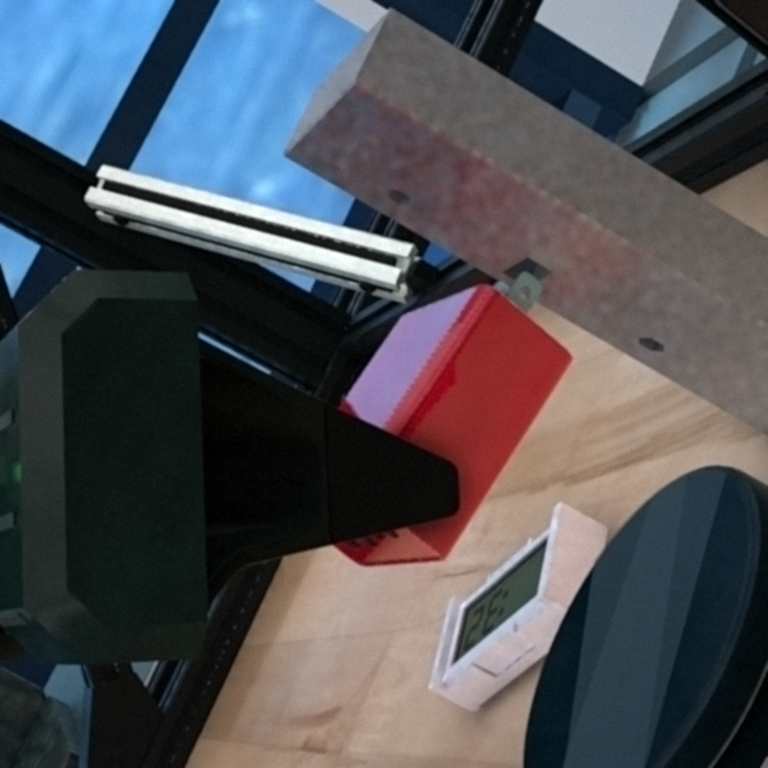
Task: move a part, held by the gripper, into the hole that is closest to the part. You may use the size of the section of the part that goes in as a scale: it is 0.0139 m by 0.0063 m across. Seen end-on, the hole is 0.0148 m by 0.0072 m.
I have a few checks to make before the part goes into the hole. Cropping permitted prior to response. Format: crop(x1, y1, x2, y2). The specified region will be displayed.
crop(340, 210, 680, 550)
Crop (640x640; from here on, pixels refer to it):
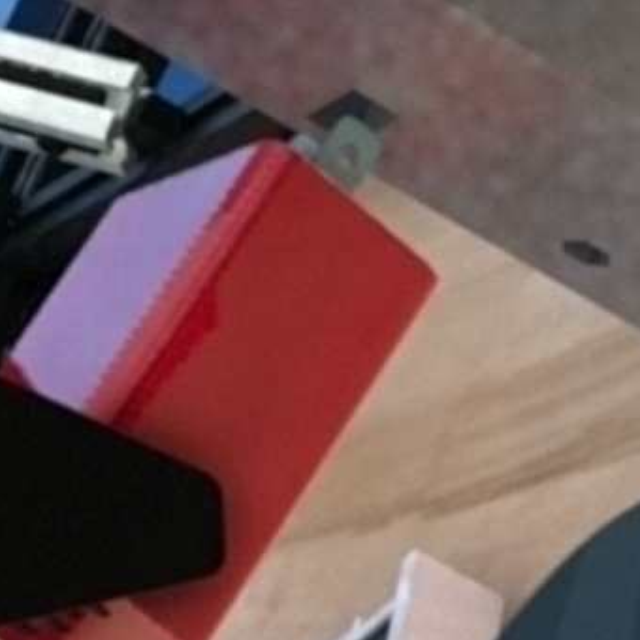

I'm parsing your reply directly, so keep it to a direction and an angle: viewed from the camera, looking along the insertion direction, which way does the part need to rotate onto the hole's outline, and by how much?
counterclockwise 4°

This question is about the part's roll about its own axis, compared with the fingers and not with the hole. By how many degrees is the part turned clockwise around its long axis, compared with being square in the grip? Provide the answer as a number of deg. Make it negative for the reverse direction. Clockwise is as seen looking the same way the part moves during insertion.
2

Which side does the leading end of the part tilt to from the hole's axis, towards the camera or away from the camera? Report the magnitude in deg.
2° away

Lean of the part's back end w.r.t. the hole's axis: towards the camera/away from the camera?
Towards

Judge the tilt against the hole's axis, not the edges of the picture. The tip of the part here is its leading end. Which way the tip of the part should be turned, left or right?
It should be turned to the left.

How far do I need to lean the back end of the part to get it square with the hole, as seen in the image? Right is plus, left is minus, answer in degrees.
9°

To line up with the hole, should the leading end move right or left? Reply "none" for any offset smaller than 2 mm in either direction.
none

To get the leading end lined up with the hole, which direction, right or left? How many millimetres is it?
0.5 mm right
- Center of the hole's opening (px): (352,117)
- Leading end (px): (339,137)
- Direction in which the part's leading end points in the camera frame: [0.53, -0.78, 0.34]
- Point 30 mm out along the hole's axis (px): (259,328)
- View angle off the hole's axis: 67°
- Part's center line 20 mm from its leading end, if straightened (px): (277,278)
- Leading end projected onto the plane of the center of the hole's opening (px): (349,115)
